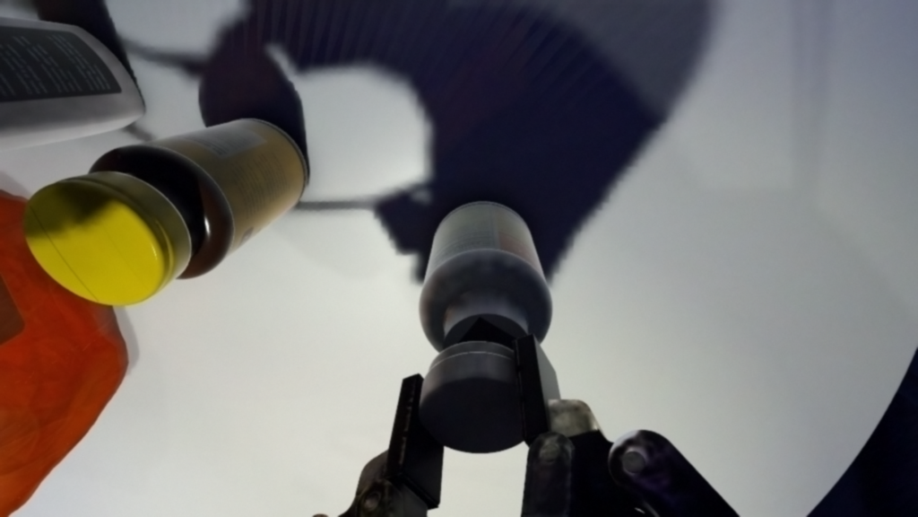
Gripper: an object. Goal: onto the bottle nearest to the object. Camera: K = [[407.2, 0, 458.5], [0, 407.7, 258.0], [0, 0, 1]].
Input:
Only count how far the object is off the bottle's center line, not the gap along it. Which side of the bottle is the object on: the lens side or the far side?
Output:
the far side

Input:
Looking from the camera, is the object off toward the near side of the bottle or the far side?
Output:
Far side

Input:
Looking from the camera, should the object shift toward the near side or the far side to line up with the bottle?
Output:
Near side

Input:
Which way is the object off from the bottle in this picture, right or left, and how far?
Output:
Left, 3.3 mm

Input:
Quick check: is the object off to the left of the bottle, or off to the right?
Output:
It's off to the left.

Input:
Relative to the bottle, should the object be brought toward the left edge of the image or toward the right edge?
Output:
It should be brought toward the right edge.

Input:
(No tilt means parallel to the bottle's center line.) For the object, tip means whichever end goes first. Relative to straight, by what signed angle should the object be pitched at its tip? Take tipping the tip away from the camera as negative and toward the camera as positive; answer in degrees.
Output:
-7°

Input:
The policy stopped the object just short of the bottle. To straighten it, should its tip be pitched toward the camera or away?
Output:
Its tip should be pitched away from the camera.
